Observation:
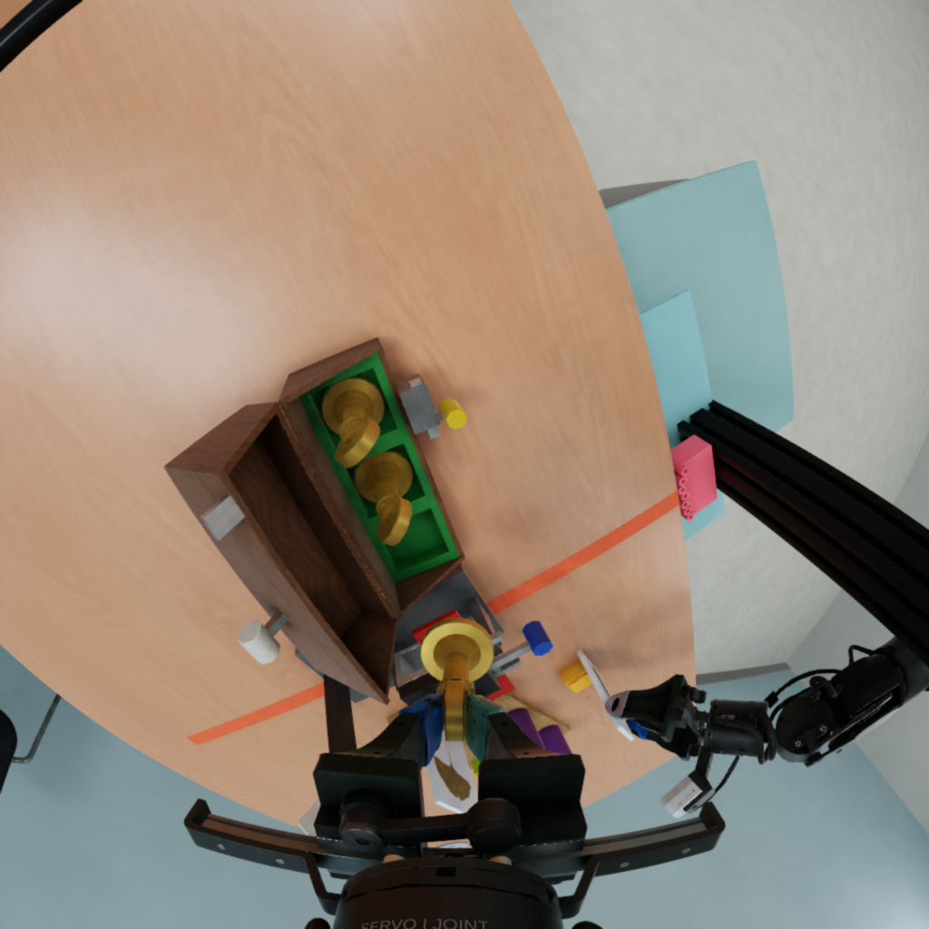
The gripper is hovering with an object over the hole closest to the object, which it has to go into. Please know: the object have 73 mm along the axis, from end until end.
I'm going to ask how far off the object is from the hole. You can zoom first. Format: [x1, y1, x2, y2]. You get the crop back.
[280, 400, 630, 750]
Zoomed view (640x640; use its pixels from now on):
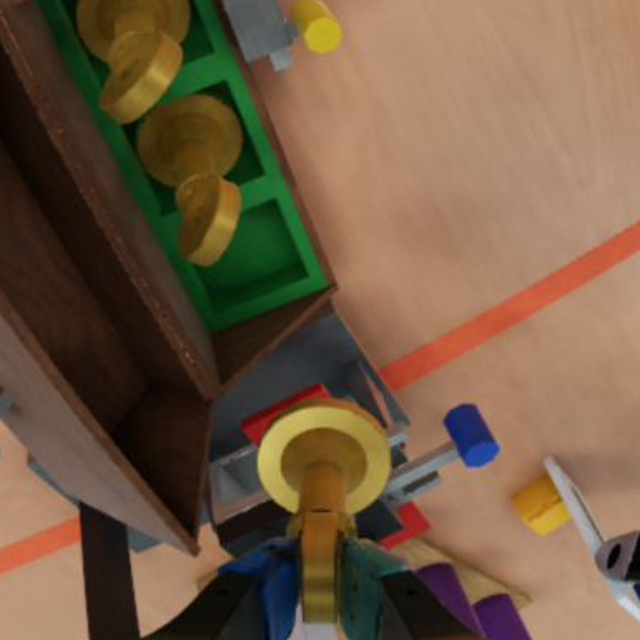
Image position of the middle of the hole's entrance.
[243, 258]
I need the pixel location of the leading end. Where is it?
[324, 455]
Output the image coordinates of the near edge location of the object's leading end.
[310, 398]
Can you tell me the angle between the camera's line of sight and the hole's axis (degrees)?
37°
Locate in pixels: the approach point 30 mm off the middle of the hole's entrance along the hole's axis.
[256, 305]
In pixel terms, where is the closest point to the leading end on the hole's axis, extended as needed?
[304, 458]
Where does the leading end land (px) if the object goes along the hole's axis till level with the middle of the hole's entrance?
[258, 257]
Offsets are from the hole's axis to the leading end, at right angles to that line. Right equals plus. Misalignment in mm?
6.0 mm
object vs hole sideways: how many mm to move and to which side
6.0 mm, left
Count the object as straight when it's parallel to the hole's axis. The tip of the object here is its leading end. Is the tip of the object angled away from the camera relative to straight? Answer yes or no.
yes
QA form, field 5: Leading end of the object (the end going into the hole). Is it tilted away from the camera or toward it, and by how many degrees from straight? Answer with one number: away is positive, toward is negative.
25°
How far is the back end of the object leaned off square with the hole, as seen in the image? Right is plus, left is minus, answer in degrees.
-10°
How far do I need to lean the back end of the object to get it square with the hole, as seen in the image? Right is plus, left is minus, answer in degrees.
10°
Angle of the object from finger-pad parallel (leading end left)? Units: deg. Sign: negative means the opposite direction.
0
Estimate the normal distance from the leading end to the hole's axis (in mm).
6.2 mm
